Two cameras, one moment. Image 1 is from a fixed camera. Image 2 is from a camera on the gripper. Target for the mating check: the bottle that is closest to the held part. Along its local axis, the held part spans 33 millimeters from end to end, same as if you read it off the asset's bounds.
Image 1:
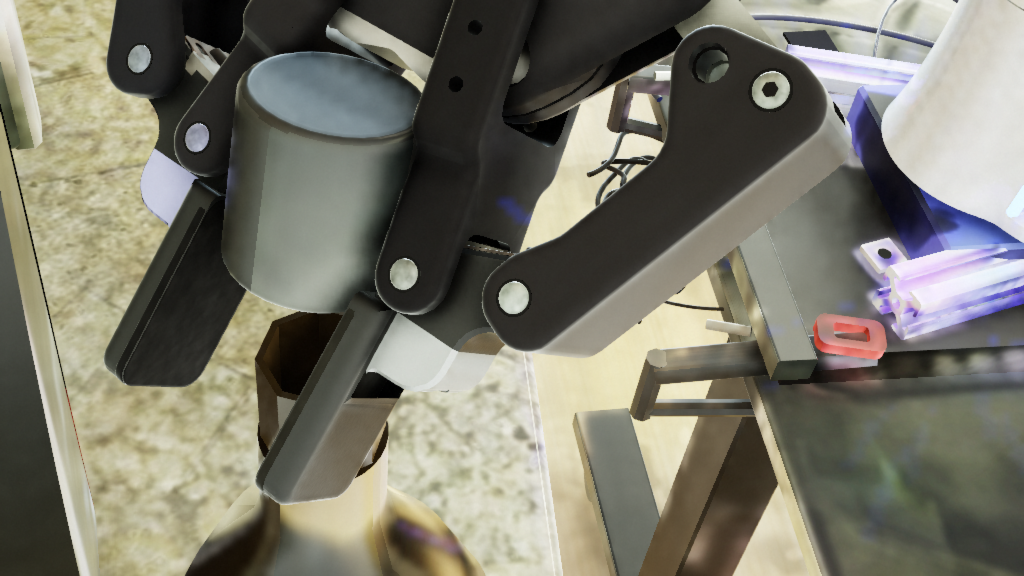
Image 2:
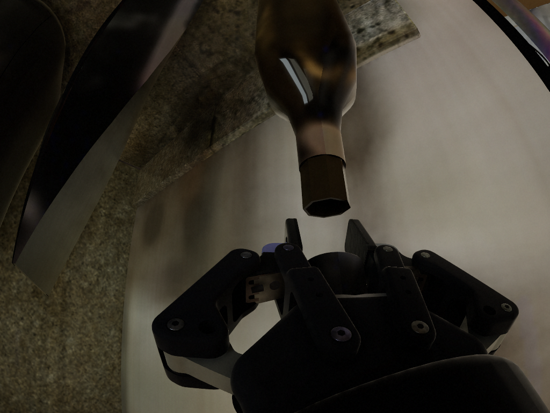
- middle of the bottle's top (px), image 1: (322, 355)
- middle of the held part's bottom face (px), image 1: (311, 262)
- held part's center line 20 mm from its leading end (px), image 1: (326, 163)
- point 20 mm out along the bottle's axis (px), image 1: (322, 286)
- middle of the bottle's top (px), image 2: (327, 208)
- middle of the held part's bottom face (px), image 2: (332, 265)
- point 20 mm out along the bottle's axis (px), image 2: (330, 244)
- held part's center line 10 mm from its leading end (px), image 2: (334, 283)
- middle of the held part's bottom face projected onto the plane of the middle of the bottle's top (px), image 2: (327, 211)
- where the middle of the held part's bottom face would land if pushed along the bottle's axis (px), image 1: (313, 368)

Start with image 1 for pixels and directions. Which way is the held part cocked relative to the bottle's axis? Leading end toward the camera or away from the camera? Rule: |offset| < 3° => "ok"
toward

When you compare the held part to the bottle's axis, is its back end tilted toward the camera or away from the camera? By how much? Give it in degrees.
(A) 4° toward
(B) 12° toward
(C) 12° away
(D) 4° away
C

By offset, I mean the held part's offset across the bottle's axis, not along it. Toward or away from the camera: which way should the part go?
Away from the camera

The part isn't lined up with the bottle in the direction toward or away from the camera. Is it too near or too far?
Too near

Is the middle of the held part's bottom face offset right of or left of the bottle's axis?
left

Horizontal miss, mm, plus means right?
-1.8 mm
